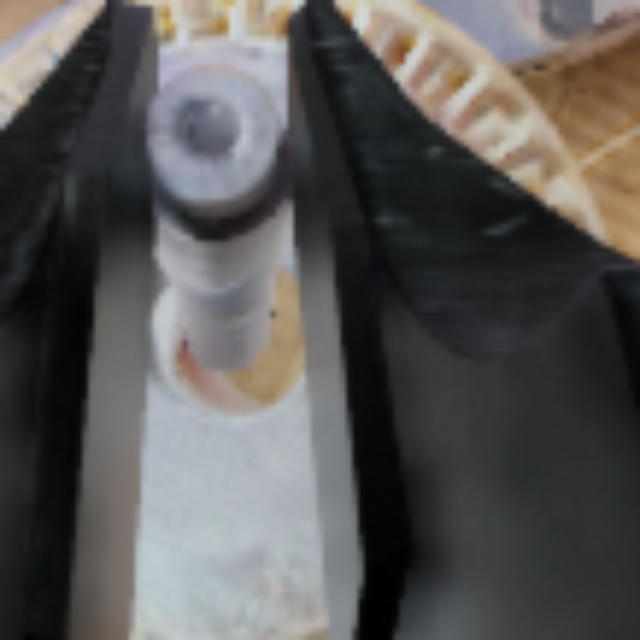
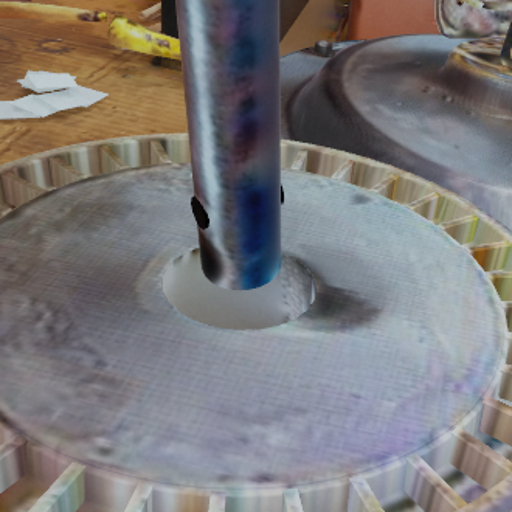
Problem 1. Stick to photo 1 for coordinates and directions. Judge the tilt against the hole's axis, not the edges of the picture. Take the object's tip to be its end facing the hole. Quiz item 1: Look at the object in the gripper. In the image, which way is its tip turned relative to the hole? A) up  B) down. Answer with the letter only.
B

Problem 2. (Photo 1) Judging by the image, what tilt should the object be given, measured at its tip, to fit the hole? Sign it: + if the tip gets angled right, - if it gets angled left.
6°

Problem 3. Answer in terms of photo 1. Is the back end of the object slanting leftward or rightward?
It slants rightward.

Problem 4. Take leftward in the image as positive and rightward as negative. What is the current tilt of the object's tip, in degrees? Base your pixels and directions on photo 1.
6°
